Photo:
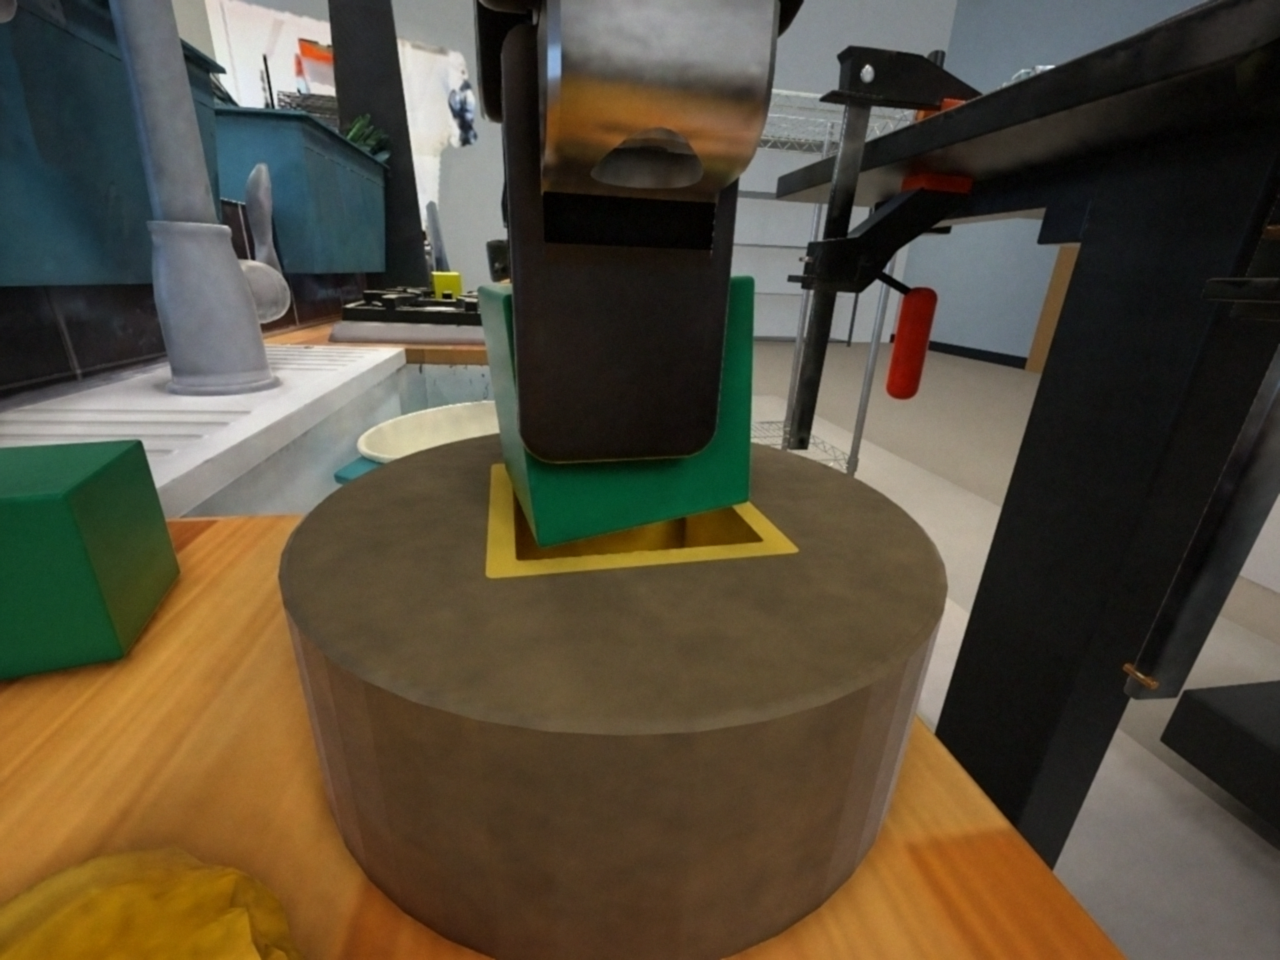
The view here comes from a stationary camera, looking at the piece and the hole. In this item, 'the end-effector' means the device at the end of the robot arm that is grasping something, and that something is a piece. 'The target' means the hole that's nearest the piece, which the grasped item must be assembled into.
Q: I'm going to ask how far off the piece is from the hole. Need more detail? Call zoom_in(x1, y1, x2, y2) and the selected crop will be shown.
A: zoom_in(360, 240, 880, 760)
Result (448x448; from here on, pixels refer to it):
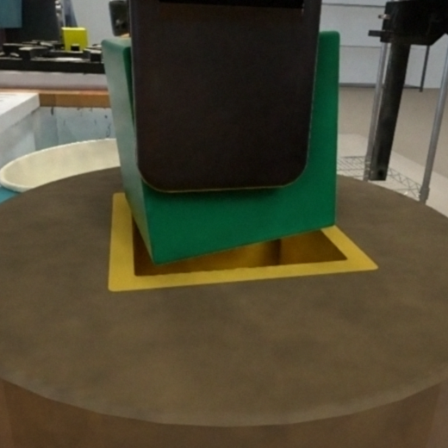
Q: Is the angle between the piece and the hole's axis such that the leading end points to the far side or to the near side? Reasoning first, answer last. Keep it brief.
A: Leading end at [220, 211]
10 mm back along its center line: [216, 157]
If it were straight, that would be at [222, 156]
The difference has a component of 0.4 px to the near side
At about 1.54 px/mm, that's 0.4 / 1.54 = 0.3 mm
Its back end leans asin(0.3 / 10) = 2° that way, so its leading end points to the far side
Final answer: far side
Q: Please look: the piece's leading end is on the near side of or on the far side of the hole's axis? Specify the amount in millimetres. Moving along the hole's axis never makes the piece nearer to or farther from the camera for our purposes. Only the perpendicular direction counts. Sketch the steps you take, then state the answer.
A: Leading end at [220, 211], hole at [225, 224]
Gap along the axis ≈ 1.7 mm
Pushed straight in, it lands at [220, 221]
Its miss has a component of 3.7 px to the far side
Scale that way ≈ 2.22 px/mm
Offset = 3.7 / 2.22 = 1.7 mm
Final answer: far side, 1.7 mm
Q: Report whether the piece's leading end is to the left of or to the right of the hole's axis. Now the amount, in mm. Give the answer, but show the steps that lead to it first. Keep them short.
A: Leading end at [220, 211], hole at [225, 224]
Gap along the axis ≈ 1.7 mm
Pushed straight in, it lands at [220, 221]
Its miss has a component of 5.2 px left
Scale that way ≈ 5.71 px/mm
Offset = 5.2 / 5.71 = 0.9 mm
Final answer: left, 0.9 mm
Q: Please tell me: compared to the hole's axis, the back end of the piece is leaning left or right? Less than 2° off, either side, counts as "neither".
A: left
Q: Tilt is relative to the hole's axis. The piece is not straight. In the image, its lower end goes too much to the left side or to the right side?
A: right
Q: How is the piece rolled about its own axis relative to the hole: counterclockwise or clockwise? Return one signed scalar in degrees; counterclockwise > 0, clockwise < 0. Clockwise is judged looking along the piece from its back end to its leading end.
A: 7
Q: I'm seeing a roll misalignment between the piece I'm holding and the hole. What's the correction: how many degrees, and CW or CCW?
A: 7° CW
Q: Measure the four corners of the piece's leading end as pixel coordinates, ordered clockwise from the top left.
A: [125, 199], [264, 175], [337, 227], [154, 268]
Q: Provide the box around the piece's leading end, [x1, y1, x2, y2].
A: [125, 175, 337, 268]
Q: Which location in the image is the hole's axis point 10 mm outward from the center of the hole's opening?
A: [227, 169]
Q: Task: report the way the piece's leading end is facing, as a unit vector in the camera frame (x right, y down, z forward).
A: [0.05, 0.92, 0.38]
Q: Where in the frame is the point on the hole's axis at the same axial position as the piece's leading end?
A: [225, 215]
